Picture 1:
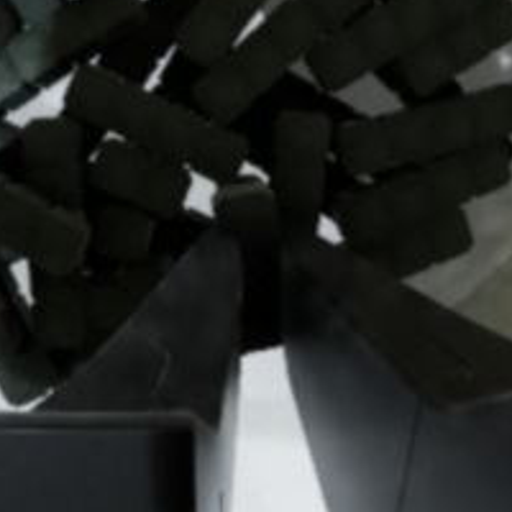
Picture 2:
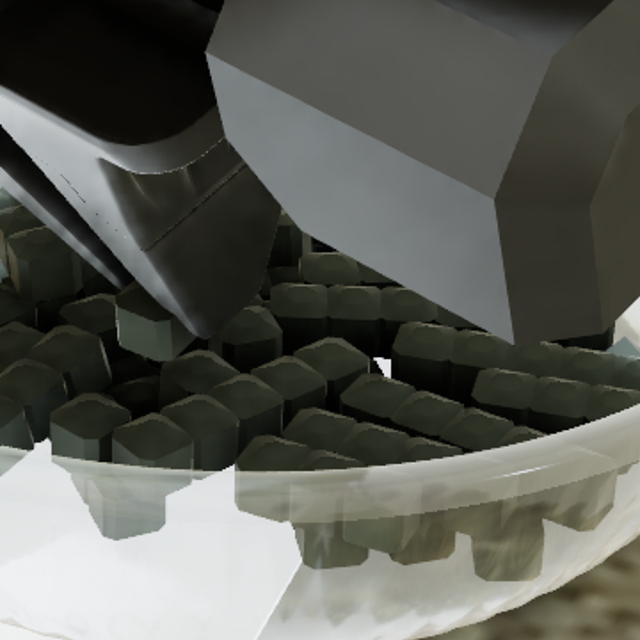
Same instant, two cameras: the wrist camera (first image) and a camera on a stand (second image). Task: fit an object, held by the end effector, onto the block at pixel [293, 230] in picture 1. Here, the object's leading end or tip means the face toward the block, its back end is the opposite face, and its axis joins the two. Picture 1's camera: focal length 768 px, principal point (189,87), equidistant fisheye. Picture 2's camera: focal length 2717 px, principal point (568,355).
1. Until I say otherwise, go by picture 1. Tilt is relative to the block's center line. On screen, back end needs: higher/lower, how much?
Higher, 5.9°
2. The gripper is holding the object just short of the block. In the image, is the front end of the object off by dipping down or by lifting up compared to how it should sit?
up
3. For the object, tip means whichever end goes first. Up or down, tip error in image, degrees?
Up 5.9°
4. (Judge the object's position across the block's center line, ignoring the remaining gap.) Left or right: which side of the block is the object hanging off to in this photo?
left
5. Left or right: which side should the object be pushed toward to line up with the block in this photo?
right
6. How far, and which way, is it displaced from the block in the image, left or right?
7 mm left
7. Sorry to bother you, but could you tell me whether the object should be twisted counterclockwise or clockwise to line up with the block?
Clockwise
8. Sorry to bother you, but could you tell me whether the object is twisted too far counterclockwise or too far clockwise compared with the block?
Counterclockwise
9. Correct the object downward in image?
No
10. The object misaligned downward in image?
Yes
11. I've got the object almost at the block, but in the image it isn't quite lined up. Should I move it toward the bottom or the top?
top
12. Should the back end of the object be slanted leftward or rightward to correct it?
It should be slanted leftward.
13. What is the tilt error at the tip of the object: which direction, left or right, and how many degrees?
Left, 1.7°
